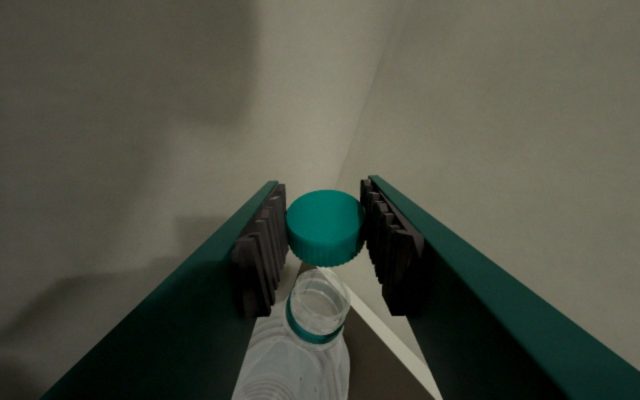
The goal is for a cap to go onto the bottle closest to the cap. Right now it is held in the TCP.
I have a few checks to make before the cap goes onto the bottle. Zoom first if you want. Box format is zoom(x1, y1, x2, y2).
zoom(210, 170, 390, 350)
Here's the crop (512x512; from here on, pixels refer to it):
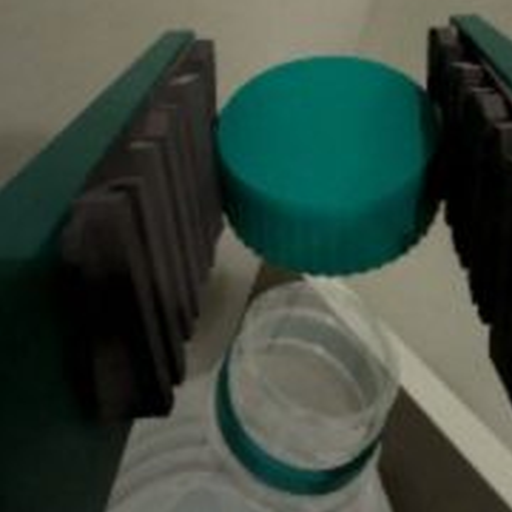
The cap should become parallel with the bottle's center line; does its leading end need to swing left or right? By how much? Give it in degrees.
left, 14.6°
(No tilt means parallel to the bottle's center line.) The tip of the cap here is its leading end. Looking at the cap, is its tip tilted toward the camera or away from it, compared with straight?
away
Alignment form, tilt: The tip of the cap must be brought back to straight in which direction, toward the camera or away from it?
The tip must be brought back 20.1° toward the camera.
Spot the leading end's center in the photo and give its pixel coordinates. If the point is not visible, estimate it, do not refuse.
[330, 180]
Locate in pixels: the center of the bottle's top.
[323, 342]
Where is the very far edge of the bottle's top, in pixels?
[342, 287]
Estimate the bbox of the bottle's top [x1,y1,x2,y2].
[242, 279, 402, 426]
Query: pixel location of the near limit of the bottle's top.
[298, 416]
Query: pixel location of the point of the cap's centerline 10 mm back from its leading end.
[327, 129]
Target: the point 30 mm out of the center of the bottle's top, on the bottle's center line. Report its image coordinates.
[384, 200]
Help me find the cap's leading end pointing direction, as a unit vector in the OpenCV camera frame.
[0.06, 0.79, 0.61]
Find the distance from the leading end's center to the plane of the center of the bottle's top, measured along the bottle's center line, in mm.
30 mm
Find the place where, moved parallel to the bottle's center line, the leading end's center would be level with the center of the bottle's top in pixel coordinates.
[275, 325]
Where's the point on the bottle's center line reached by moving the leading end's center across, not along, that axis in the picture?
[385, 198]
